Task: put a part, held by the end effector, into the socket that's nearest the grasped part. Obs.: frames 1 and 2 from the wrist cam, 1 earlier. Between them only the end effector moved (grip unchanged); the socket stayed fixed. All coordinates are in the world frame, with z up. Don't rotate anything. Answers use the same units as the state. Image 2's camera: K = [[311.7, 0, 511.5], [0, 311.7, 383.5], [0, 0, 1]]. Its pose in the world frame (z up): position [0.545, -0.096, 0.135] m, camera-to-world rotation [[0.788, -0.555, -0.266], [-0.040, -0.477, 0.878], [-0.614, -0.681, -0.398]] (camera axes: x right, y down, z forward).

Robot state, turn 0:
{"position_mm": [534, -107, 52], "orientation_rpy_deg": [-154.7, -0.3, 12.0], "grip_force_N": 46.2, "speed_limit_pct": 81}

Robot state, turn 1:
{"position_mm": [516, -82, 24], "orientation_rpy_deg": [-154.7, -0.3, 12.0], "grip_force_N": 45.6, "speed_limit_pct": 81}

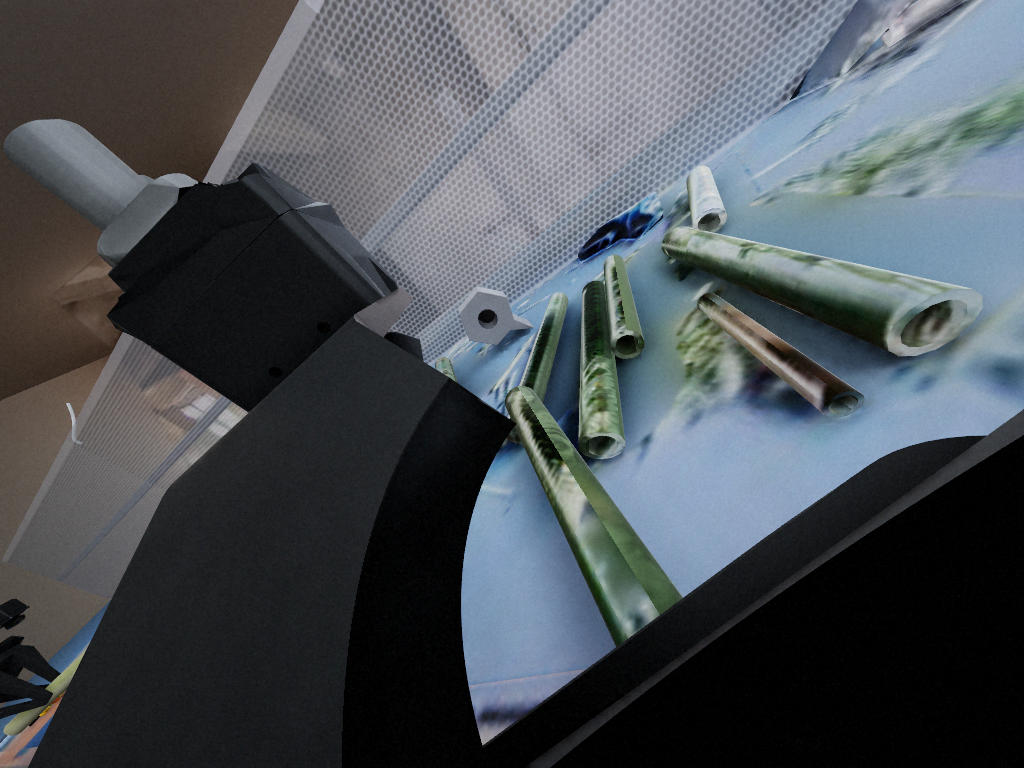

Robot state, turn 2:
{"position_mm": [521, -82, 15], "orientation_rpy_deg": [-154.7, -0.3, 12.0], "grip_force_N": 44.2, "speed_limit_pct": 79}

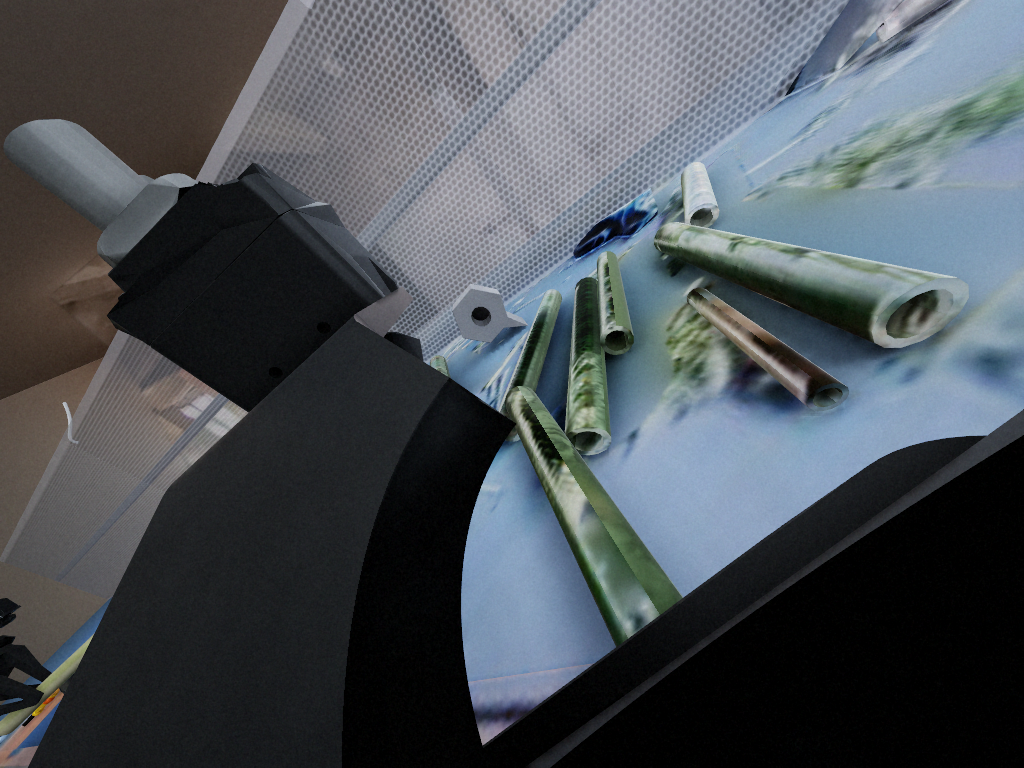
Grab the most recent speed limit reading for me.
79%
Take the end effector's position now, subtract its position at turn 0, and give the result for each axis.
[-13, 25, -37]
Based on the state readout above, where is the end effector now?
[521, -82, 15]
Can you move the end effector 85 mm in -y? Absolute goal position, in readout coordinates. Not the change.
[521, -167, 15]
